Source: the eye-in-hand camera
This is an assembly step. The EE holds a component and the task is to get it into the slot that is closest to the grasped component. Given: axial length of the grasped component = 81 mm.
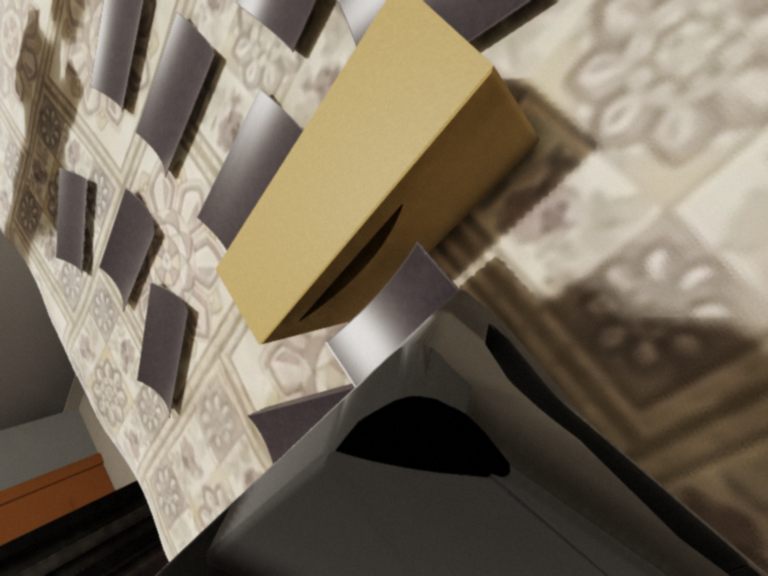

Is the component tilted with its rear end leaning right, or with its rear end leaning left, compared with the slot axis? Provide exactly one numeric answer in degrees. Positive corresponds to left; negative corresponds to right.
-1

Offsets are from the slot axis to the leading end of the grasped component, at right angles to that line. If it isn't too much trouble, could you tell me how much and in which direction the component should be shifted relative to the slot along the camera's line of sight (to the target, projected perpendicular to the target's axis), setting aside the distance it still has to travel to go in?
6.4 mm toward the camera

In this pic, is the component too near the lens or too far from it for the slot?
Too far

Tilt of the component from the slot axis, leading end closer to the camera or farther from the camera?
farther

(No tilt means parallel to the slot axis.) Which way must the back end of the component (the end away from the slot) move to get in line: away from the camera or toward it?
Away from the camera
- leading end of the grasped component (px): [372, 295]
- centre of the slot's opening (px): [354, 268]
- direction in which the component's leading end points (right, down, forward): [-0.58, -0.75, 0.32]
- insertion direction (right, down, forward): [-0.57, -0.77, 0.28]
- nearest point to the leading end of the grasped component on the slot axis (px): [369, 290]
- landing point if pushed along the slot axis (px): [357, 275]
